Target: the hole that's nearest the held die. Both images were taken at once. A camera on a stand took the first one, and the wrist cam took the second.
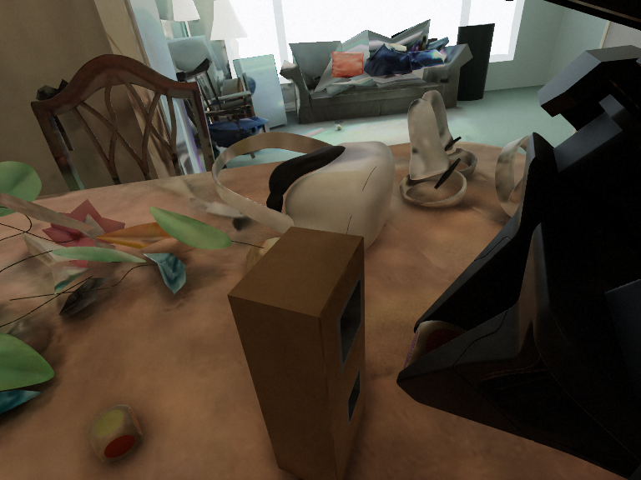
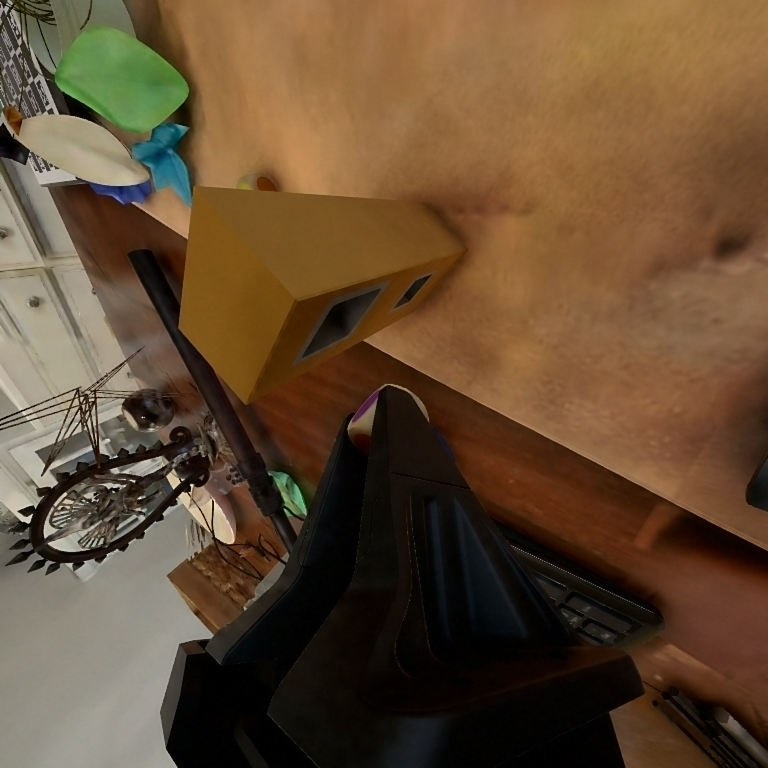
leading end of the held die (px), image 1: (410, 349)
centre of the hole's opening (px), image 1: (351, 320)
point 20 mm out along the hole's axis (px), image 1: (398, 331)
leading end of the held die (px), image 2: (366, 405)
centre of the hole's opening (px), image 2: (342, 322)
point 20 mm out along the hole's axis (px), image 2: (381, 366)
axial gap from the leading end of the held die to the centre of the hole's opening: 26.5 mm
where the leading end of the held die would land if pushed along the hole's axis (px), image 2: (316, 349)
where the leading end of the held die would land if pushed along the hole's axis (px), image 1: (341, 331)

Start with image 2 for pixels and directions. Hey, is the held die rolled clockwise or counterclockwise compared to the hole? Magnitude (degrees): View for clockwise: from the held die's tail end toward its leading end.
14° counterclockwise

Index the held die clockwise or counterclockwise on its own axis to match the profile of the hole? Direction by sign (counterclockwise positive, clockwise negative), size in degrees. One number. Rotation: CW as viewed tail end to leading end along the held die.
-14

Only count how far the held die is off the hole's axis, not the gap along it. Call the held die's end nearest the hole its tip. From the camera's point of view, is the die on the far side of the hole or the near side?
The far side

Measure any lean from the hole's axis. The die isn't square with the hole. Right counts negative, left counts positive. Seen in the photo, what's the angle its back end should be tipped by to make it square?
6°

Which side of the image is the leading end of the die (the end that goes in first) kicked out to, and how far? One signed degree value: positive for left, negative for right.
6°

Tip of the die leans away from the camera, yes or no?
No

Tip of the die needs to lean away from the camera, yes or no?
Yes

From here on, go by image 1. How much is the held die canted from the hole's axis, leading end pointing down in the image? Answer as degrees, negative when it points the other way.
-10
